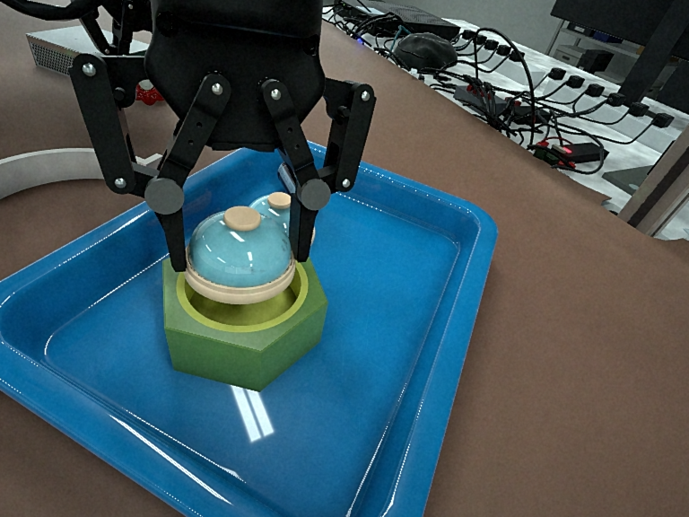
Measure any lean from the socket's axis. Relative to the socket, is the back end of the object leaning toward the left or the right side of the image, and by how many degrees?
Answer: Toward the right side, 2 degrees

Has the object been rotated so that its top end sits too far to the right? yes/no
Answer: yes

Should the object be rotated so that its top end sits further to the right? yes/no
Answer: no

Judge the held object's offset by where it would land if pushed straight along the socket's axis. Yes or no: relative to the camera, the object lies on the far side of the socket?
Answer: Yes

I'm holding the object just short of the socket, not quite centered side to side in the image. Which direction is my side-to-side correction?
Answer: Rightward.

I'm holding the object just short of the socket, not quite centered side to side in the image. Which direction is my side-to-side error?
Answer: Leftward.

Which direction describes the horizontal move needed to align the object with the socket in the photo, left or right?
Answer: Right

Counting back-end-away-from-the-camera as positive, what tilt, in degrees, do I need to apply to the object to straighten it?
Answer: -3 degrees
